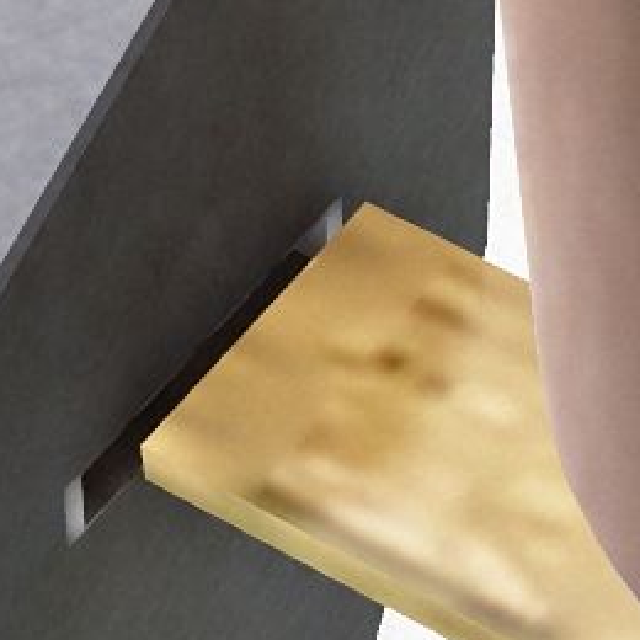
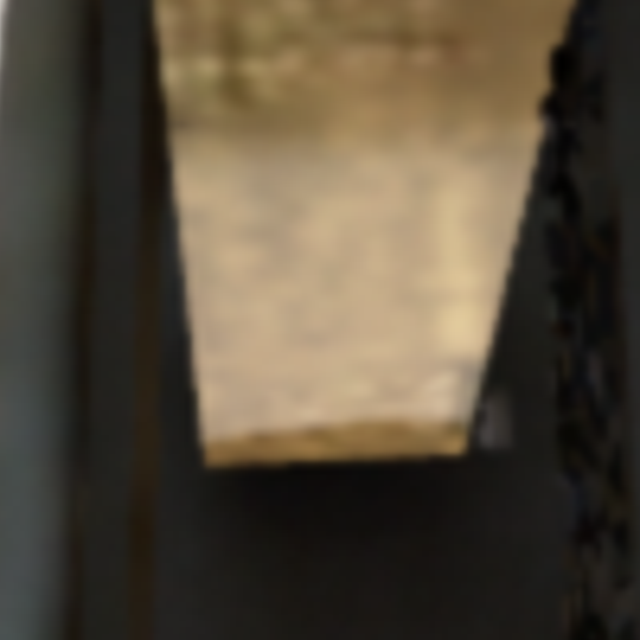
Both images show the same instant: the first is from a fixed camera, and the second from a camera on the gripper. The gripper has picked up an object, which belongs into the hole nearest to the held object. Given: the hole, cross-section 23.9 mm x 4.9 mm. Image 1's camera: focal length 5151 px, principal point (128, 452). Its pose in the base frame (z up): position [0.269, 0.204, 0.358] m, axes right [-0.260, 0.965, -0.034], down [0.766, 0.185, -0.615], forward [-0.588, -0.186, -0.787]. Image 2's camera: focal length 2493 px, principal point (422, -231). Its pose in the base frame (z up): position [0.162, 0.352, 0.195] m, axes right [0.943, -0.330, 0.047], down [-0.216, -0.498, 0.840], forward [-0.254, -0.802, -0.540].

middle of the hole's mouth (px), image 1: (207, 368)
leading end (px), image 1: (257, 338)
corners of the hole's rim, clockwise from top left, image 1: (326, 213), (326, 267), (84, 527), (81, 475)
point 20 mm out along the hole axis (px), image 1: (491, 527)
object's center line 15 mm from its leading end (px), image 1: (471, 447)
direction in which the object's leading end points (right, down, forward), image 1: [-0.79, -0.42, 0.44]
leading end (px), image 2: (333, 441)
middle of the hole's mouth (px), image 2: (355, 421)
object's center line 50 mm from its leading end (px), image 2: (346, 254)
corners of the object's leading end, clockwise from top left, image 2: (205, 429), (460, 418), (462, 453), (205, 465)
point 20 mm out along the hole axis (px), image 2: (360, 341)
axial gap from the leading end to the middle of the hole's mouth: 2.2 mm
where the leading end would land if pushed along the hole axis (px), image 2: (333, 449)
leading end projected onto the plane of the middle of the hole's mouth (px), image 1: (226, 321)
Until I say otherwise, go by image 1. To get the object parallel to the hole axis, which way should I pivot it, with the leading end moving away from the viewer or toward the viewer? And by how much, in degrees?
toward, 3°
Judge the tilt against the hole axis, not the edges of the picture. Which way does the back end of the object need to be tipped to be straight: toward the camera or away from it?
The back end needs to be tipped away from the camera.
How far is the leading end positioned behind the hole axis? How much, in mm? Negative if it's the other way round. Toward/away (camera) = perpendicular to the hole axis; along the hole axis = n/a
-1.0
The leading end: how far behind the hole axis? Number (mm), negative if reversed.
-1.0
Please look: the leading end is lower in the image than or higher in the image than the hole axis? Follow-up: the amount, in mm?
higher, 2.9 mm
